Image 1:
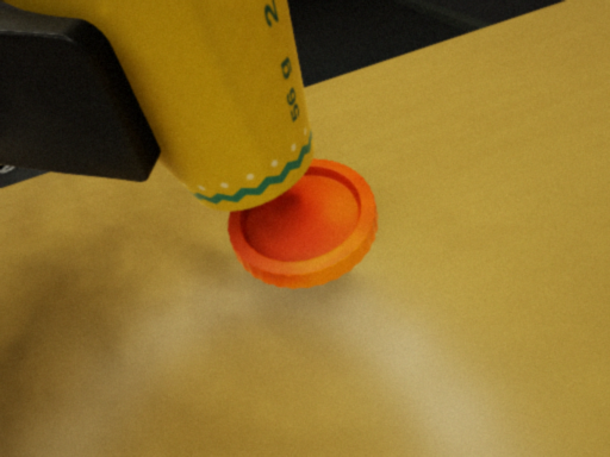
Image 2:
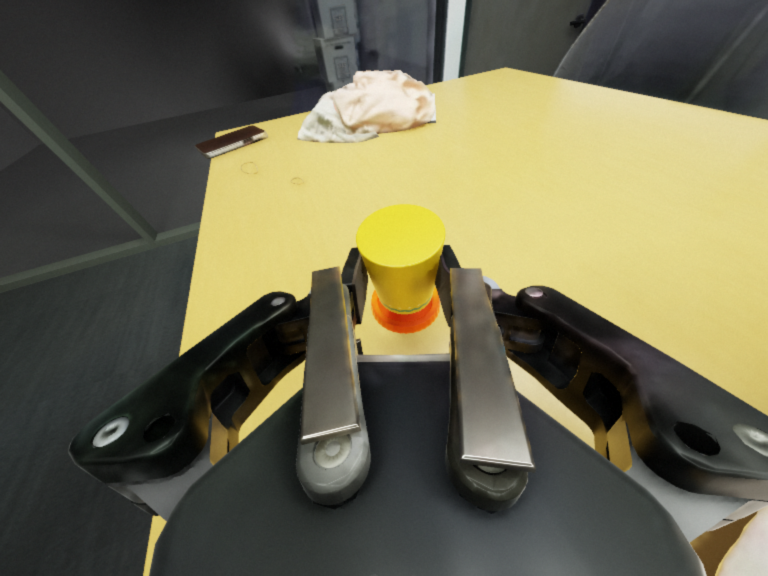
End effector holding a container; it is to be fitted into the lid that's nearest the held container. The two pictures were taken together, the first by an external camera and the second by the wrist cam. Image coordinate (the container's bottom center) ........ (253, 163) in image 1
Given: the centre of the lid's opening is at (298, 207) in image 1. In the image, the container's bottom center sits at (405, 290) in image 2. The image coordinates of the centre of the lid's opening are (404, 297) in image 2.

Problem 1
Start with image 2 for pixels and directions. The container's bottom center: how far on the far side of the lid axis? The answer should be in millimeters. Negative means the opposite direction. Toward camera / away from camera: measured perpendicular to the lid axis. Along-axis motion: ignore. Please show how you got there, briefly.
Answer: Image 2: bottom at (405, 290), lid at (404, 297)
Image 1: bottom at (253, 163), lid at (298, 207)
Let g be the gap along the axis, d the offset away from image 2's camera, and s the offset to the right in image 2
s ≈ 0.4 mm
In image 2 it looks 4.7 mm out along the axis: 0.61 g + 0.79 d = 4.7
In image 1 it looks 14.7 mm out along the axis: 0.68 g - 0.24 d - 0.69 s = 14.7
Solving: g = 19.0 mm, d = -8.7 mm
=> -8.7

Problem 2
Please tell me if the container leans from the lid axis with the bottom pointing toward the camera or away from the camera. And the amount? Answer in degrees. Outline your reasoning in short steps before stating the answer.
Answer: If it were straight, the container would be seen about 39° from end-on
It's seen about 34° from end-on
Its upper end leans 39 - 34 = 5° toward the camera, so its bottom points away from the camera
=> 5° away

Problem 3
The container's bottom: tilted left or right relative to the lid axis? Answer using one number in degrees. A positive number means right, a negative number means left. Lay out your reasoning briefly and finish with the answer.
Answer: Bottom at (405, 290)
30 mm back along its center line: (402, 258)
If it were straight, that would be at (403, 254)
The difference has a component of 1.5 px left
At about 1.88 px/mm, that's 1.5 / 1.88 = 0.8 mm
Its upper end leans asin(0.8 / 30) = 2° that way, so its bottom points right
=> 2
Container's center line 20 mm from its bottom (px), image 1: (213, 89)
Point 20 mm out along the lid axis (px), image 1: (283, 157)
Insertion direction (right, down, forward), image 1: [0.18, 0.58, 0.79]
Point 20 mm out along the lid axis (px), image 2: (403, 278)
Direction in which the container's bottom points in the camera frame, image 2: [0.12, 0.56, 0.82]
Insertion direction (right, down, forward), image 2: [0.09, 0.64, 0.76]
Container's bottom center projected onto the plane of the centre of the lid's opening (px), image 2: (405, 307)
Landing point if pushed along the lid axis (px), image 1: (272, 209)

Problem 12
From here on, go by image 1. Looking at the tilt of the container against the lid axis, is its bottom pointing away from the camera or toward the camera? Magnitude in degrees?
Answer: 4° toward
